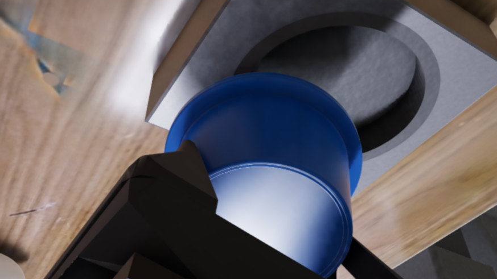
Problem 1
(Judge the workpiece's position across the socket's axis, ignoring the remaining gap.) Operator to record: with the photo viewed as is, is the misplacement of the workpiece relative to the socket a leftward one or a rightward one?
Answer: Leftward

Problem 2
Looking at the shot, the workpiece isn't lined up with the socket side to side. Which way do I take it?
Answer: Right

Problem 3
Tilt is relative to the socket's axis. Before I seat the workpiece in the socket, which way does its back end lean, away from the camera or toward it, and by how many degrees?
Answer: Toward the camera, by 16 degrees.

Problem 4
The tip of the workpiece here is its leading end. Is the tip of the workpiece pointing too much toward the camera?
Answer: No

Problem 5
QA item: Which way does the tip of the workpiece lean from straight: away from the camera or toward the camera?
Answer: The tip leans 16° away from the camera.
